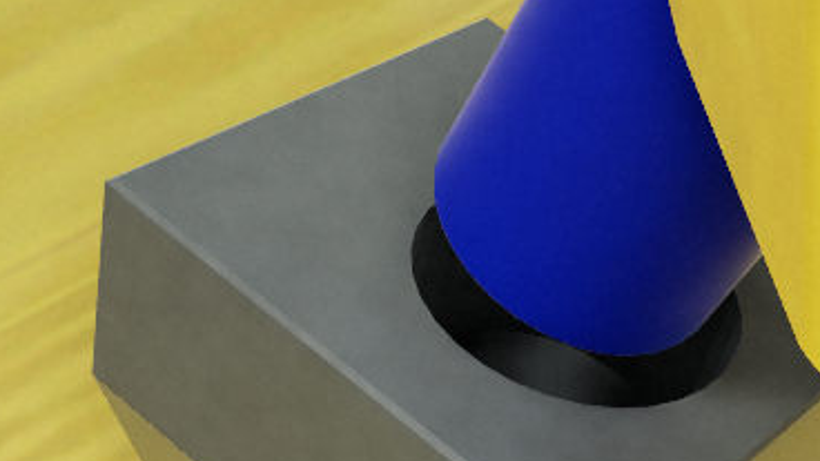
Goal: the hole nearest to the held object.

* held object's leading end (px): (576,229)
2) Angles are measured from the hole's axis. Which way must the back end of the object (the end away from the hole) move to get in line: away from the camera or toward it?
Away from the camera
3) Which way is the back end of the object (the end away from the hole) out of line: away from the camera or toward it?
Toward it
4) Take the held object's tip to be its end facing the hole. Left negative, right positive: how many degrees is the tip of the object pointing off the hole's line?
-12°
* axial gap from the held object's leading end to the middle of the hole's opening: 4.9 mm
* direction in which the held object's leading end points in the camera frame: [-0.45, 0.51, 0.73]
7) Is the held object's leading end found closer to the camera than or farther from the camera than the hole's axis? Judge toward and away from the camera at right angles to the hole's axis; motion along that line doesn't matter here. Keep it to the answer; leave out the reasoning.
farther
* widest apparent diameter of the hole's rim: 342 px
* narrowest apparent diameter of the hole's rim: 214 px
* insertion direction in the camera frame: [-0.27, 0.66, 0.70]
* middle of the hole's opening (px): (579,283)
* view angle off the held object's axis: 49°
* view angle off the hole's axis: 51°
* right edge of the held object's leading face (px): (710,303)
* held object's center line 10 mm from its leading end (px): (627,157)
